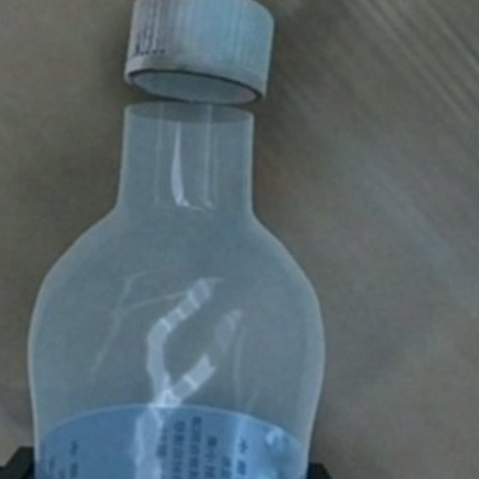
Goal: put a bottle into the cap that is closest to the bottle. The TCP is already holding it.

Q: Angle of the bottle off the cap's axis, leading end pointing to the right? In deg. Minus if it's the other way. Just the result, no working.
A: -5

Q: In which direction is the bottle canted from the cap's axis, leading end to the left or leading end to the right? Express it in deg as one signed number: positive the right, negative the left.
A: -5

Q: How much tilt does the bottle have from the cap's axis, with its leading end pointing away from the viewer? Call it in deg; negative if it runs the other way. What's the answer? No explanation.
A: -1

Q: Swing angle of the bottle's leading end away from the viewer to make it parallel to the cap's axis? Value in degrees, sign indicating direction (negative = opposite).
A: +1

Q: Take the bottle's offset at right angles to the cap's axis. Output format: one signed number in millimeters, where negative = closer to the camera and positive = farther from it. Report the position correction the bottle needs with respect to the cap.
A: 15

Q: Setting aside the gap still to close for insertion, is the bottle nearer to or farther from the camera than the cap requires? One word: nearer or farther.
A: nearer

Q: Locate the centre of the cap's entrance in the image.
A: (194, 89)

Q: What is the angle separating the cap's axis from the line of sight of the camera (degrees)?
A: 78°

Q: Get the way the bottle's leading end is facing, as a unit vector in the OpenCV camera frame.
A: [0.05, -0.99, -0.11]

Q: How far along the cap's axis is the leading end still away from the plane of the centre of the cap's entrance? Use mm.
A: 8 mm

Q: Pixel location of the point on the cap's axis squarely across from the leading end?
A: (189, 125)

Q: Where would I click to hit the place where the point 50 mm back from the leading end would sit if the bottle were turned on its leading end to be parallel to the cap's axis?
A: (157, 357)

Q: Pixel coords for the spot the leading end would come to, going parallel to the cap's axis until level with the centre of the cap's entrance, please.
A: (194, 72)

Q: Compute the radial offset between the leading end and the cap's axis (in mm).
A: 15 mm
